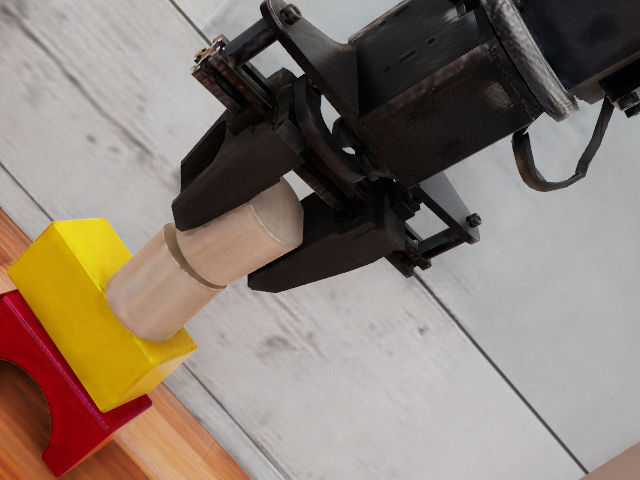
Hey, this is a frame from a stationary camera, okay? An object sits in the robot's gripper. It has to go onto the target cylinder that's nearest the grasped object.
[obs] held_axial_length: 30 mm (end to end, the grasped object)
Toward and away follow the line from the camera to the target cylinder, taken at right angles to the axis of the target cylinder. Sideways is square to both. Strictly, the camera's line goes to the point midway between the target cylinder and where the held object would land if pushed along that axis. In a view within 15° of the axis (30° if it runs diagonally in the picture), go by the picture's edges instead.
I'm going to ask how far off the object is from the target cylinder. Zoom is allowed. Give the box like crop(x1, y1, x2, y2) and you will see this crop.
crop(110, 100, 320, 310)
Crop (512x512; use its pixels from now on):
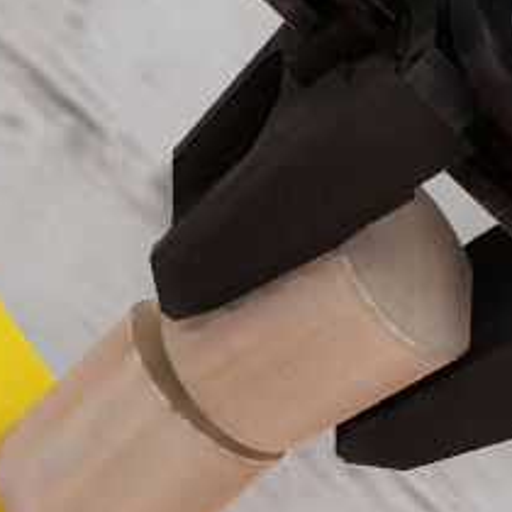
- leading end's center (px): x=238, y=354
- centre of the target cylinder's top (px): x=213, y=377
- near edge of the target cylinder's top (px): x=176, y=411
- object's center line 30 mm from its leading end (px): x=408, y=252
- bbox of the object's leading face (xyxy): [156, 256, 314, 454]
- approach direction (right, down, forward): [-0.72, 0.62, 0.31]
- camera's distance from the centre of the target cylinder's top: 24.1 cm
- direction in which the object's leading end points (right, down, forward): [-0.78, 0.43, 0.46]
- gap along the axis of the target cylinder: 5.2 mm
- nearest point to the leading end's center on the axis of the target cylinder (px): x=239, y=353
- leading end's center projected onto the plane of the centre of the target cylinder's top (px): x=212, y=378
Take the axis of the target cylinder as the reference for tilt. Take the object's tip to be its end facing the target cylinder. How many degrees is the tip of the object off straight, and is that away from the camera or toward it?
11°, away from the camera
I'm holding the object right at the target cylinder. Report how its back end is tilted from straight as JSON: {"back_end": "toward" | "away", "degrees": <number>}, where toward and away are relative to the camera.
{"back_end": "toward", "degrees": 11}
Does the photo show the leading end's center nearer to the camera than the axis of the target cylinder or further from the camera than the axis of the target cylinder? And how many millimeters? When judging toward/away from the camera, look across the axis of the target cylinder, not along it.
nearer, 0.2 mm
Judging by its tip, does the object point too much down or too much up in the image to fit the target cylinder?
up
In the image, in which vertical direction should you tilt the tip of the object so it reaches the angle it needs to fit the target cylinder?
Down
